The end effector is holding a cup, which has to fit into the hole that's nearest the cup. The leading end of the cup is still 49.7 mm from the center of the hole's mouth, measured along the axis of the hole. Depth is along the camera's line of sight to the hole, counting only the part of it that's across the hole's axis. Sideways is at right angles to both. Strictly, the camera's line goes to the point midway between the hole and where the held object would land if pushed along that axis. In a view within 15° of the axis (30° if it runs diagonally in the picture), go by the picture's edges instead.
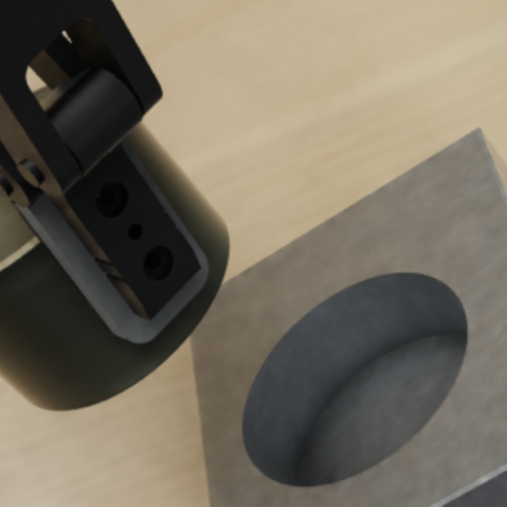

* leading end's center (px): (121,304)
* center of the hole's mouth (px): (351,375)
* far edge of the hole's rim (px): (297,321)
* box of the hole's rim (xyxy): [242, 273, 467, 486]
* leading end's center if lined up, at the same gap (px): (224,230)
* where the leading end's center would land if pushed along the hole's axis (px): (255,442)
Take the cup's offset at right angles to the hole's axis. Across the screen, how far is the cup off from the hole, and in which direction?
25.6 mm to the left
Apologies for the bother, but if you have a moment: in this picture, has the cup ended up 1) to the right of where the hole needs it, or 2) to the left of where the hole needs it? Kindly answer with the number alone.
2
